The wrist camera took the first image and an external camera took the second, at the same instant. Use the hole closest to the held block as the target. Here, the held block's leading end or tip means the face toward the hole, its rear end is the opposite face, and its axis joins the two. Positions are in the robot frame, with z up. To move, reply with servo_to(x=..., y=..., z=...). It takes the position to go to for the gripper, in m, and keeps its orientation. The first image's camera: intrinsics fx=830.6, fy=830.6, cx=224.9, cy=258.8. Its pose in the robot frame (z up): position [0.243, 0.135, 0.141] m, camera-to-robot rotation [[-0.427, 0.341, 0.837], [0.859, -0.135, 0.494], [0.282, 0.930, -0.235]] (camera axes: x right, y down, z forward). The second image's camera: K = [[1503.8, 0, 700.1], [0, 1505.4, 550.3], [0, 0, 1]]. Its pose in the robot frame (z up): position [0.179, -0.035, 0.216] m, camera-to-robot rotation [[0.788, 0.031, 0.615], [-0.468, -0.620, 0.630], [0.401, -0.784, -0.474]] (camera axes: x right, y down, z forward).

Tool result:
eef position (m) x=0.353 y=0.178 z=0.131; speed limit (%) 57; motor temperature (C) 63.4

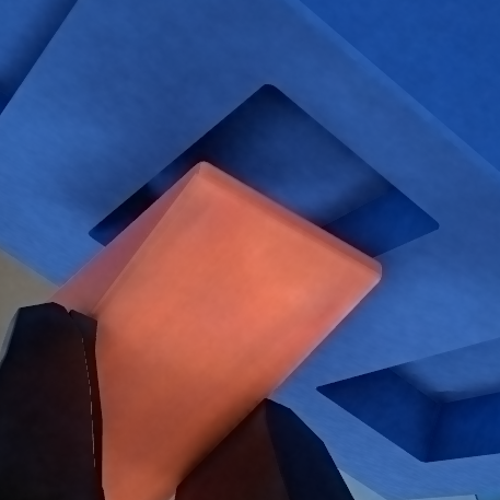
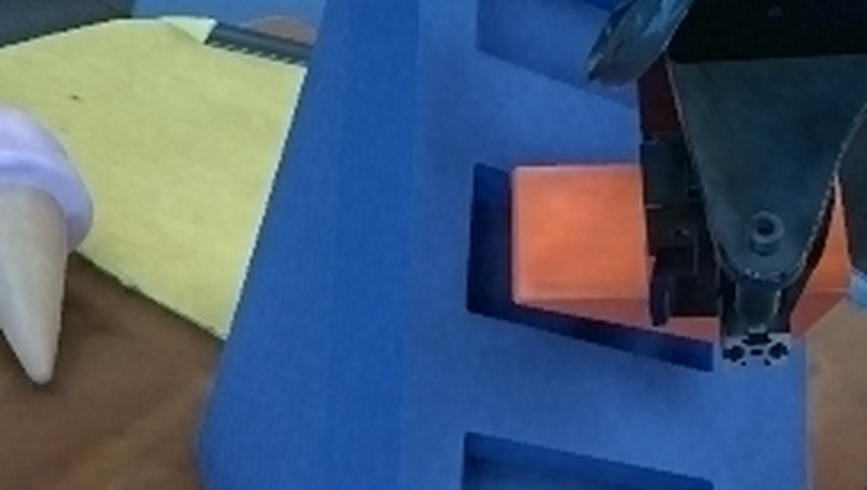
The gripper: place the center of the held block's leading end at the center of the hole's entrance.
servo_to(x=0.352, y=0.191, z=0.122)
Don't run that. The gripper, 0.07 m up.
servo_to(x=0.353, y=0.178, z=0.201)
